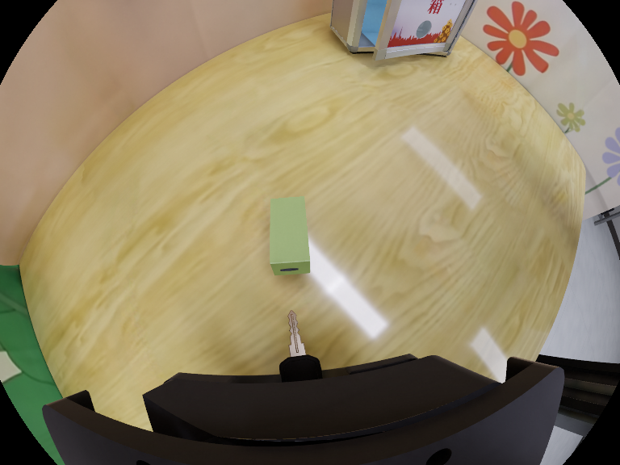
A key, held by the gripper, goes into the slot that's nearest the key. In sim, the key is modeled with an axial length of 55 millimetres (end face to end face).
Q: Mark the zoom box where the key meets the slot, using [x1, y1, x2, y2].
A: [210, 240, 360, 390]
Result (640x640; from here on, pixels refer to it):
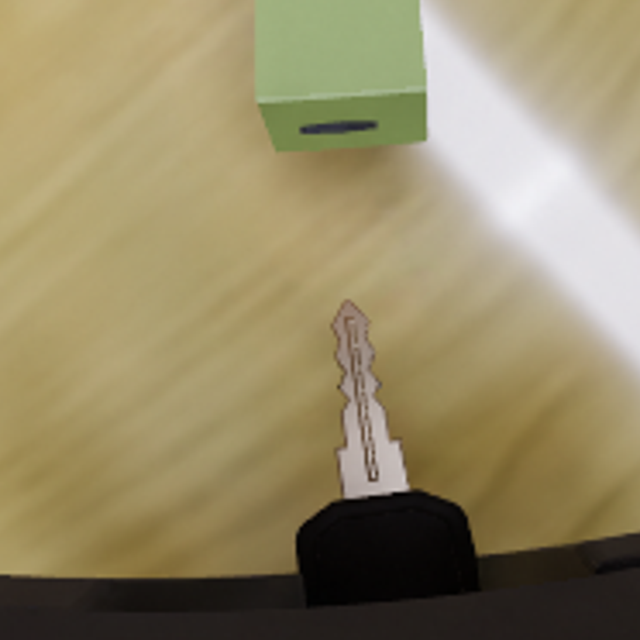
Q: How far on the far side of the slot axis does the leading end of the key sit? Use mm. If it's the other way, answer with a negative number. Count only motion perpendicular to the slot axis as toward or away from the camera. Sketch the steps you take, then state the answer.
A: Leading end at (347, 300), slot at (338, 127)
Gap along the axis ≈ 22.8 mm
Pushed straight in, it lands at (338, 134)
Its miss has a component of 6.4 px to the far side
Scale that way ≈ 3.04 px/mm
Offset = 6.4 / 3.04 = 2.1 mm
Answer: +2.1
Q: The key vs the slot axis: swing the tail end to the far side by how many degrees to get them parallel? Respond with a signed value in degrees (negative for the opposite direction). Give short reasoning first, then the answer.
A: If it were straight, the key would be seen about 76° from end-on
It's seen about 78° from end-on
Its tail end leans 78 - 76 = 2° to the far side, so its leading end points to the near side
Answer: -2
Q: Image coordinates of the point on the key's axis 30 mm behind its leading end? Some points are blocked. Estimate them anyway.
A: (383, 539)
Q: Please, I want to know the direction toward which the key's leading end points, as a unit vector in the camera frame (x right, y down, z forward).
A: [-0.16, -0.85, 0.50]
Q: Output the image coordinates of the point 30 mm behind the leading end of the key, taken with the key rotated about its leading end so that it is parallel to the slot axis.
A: (363, 541)
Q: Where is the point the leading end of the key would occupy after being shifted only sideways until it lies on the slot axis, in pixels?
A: (347, 296)
